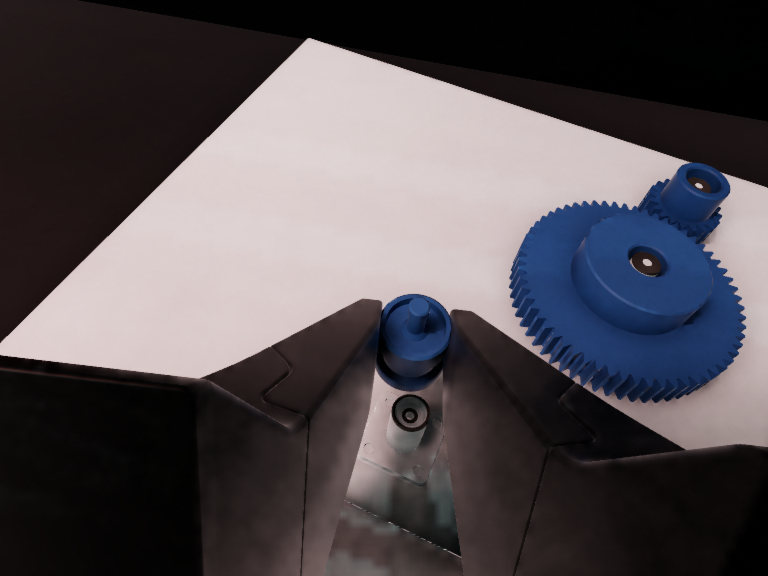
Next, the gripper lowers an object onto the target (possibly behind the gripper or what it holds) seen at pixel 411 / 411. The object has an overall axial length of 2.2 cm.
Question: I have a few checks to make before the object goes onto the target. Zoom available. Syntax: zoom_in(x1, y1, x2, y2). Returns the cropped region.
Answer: zoom_in(290, 260, 500, 470)
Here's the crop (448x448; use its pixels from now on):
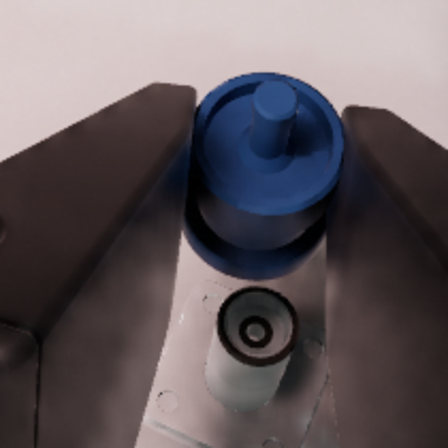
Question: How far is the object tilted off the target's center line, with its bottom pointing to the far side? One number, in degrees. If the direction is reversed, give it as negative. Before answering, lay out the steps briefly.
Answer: Bottom at (253, 209)
20 mm back along its center line: (274, 109)
If it were straight, that would be at (282, 95)
The difference has a component of 15.2 px to the near side
At about 10.5 px/mm, that's 15.2 / 10.5 = 1.4 mm
Its rear end leans asin(1.4 / 20) = 4° that way, so its bottom points to the far side
Final answer: 4
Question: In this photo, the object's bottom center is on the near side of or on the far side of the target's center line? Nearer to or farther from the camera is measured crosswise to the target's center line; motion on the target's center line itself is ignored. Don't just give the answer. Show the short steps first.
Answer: Bottom at (253, 209), target at (258, 323)
Gap along the axis ≈ 11.5 mm
Pushed straight on, it lands at (240, 259)
Its miss has a component of 55.8 px to the far side
Scale that way ≈ 9.17 px/mm
Offset = 55.8 / 9.17 = 6.1 mm
Final answer: far side
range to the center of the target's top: 11.4 cm
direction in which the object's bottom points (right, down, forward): [-0.04, 0.51, 0.86]
